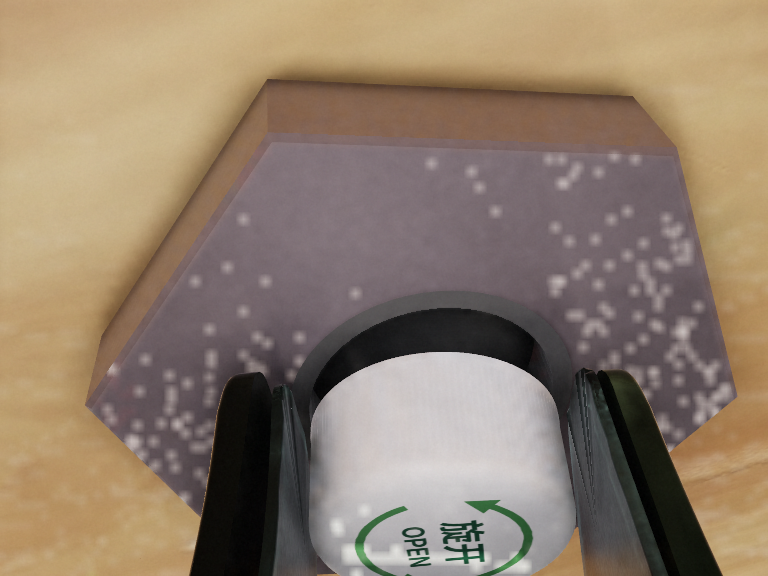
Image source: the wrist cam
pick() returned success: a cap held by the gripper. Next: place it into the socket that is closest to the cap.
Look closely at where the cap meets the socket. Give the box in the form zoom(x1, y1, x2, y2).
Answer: zoom(230, 116, 690, 576)
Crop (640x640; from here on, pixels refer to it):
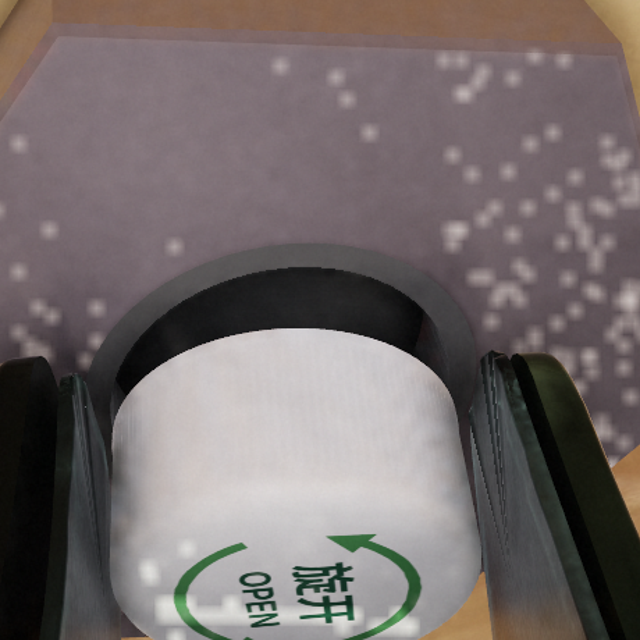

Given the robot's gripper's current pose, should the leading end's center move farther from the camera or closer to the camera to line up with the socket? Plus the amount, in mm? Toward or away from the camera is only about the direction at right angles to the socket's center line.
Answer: Farther, 0.3 mm

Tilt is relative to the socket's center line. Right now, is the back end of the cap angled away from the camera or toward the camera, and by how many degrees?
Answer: Away from the camera, 7 degrees

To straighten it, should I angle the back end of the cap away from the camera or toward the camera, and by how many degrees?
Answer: Toward the camera, 7 degrees

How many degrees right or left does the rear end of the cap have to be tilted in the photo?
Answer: 7° right.

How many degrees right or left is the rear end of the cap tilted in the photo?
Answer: 7° left.

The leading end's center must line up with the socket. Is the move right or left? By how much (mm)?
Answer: Right, 0.5 mm
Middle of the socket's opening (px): (281, 400)
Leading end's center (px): (283, 437)
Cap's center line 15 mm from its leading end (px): (296, 595)
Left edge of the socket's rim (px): (115, 437)
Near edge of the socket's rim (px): (253, 273)
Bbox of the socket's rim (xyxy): [110, 267, 448, 512]
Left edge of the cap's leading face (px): (117, 458)
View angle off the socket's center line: 47 degrees
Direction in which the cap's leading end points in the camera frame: [-0.03, -0.71, 0.70]
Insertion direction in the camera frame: [-0.12, -0.60, 0.79]
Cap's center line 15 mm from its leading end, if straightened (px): (315, 579)
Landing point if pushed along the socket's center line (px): (275, 399)
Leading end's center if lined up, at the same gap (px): (290, 438)
